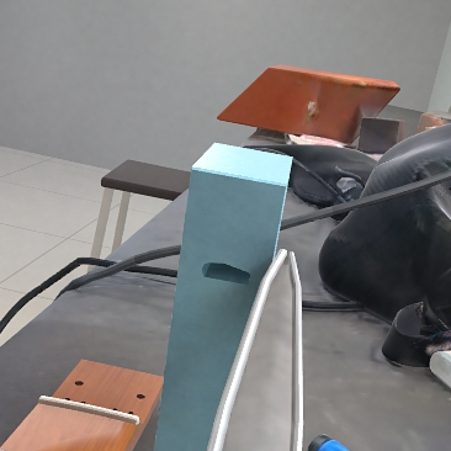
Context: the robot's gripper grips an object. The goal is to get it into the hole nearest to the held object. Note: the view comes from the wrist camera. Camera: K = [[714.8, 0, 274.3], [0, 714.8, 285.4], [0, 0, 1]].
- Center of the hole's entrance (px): [226, 272]
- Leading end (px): [286, 253]
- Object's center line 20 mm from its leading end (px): [277, 312]
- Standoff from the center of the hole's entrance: 1 mm

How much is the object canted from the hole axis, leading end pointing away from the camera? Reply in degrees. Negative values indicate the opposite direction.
-9

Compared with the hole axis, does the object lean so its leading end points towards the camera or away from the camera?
Towards

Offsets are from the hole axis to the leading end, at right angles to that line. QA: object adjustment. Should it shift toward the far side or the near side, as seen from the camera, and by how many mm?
Far side, 6 mm

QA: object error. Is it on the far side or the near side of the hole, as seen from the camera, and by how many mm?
Near side, 6 mm
